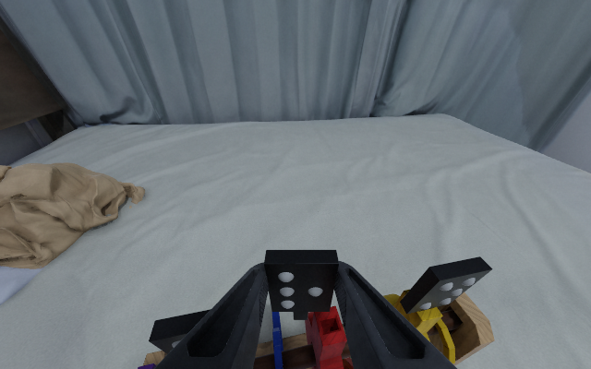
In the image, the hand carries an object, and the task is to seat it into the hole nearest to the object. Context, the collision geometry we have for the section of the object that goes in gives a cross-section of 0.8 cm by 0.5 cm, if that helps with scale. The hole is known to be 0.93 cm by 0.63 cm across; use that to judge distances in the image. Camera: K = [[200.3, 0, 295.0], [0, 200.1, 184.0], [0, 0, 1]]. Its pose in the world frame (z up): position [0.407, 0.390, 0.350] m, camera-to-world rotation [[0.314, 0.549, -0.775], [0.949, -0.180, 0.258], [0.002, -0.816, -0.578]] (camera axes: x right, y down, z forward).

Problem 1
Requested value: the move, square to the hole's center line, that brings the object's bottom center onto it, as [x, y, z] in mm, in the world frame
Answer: [7.7, 15.1, 0.0]
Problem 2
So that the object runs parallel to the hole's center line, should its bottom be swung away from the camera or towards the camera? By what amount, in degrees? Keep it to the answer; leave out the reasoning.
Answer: 0°
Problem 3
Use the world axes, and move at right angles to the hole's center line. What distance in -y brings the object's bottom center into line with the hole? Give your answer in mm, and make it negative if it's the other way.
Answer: -15.1
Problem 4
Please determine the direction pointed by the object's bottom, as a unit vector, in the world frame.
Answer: [0.01, 0.01, -1.00]
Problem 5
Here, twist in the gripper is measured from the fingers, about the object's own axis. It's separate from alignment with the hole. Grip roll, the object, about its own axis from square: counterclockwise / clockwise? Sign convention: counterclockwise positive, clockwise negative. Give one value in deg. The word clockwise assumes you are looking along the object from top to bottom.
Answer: 0
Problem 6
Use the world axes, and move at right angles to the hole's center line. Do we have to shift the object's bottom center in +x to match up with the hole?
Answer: yes
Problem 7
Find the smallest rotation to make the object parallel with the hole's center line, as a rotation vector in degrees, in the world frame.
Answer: [0, 0, 0]
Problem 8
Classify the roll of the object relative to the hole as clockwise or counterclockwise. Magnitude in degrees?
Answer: 11° clockwise
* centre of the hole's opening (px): (329, 324)
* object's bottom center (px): (300, 317)
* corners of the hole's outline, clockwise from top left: (319, 319), (335, 315), (340, 329), (323, 333)
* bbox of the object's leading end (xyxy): [294, 313, 306, 321]
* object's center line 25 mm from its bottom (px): (300, 295)
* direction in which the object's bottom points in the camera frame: [0.01, 0.82, 0.57]
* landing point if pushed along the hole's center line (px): (300, 319)
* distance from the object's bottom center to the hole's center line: 17.0 mm
